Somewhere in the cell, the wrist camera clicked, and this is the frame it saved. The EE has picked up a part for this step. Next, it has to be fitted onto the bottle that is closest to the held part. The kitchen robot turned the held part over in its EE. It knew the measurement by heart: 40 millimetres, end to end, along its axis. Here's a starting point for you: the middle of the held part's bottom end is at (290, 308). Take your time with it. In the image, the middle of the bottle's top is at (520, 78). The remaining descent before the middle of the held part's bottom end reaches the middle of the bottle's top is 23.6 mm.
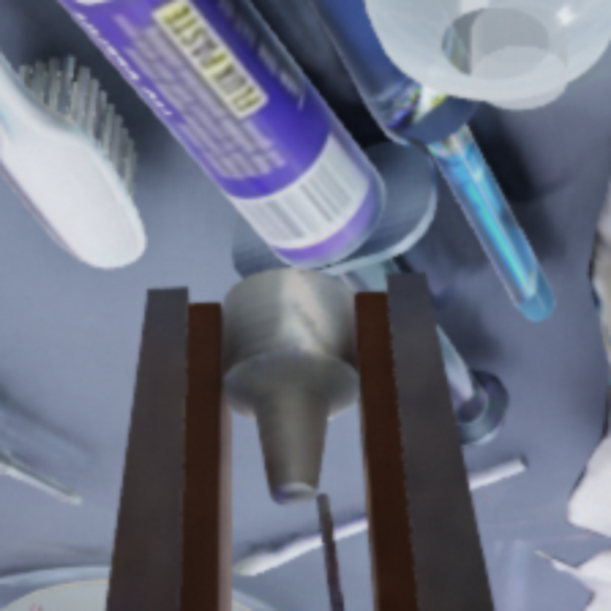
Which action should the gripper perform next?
Tilt the part's tail end 3.3 degrees left, pivoting on its leading end. Shift the part 22.2 mm right and 6.1 mm to the near side. Then push it straight on.
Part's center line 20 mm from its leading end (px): (293, 496)
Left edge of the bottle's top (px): (471, 78)
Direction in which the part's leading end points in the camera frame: [-0.04, -0.76, 0.64]
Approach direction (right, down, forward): [0.02, -0.77, 0.64]
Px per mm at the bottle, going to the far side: 6.7
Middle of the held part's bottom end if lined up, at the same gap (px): (529, 271)
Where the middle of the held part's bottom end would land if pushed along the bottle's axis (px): (300, 117)
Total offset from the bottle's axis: 23.0 mm
